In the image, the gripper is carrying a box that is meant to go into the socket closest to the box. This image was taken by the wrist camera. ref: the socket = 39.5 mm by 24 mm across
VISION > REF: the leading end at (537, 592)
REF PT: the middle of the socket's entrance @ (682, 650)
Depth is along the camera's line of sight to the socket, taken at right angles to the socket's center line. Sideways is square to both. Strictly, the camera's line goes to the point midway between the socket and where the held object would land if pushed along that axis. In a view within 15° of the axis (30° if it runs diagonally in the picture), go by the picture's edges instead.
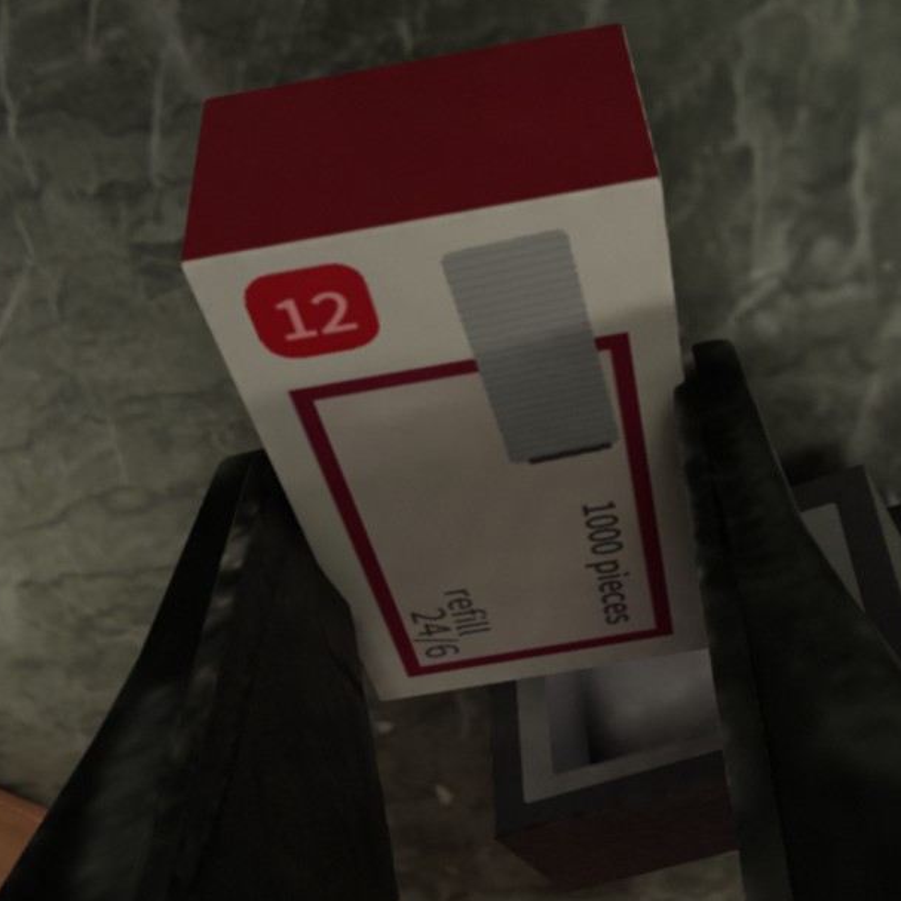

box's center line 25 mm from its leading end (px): (501, 458)
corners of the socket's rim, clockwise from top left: (539, 613), (808, 527), (848, 692), (553, 775)
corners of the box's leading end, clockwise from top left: (378, 541), (681, 490), (715, 649), (379, 703)
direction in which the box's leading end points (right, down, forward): [0.15, 0.69, 0.70]
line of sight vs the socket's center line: 33°
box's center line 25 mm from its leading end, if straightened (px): (434, 483)
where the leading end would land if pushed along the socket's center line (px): (620, 680)
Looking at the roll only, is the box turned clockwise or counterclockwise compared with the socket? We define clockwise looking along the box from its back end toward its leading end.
counterclockwise
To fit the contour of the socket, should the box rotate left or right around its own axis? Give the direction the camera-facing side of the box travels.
left
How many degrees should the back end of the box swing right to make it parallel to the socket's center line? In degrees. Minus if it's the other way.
-16
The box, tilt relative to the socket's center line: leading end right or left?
left
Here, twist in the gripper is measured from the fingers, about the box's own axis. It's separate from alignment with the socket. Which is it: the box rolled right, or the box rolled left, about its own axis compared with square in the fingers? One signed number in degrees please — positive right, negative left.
5
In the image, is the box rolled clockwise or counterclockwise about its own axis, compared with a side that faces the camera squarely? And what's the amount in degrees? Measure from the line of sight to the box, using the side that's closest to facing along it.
7° clockwise
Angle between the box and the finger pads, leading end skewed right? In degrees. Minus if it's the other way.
-10
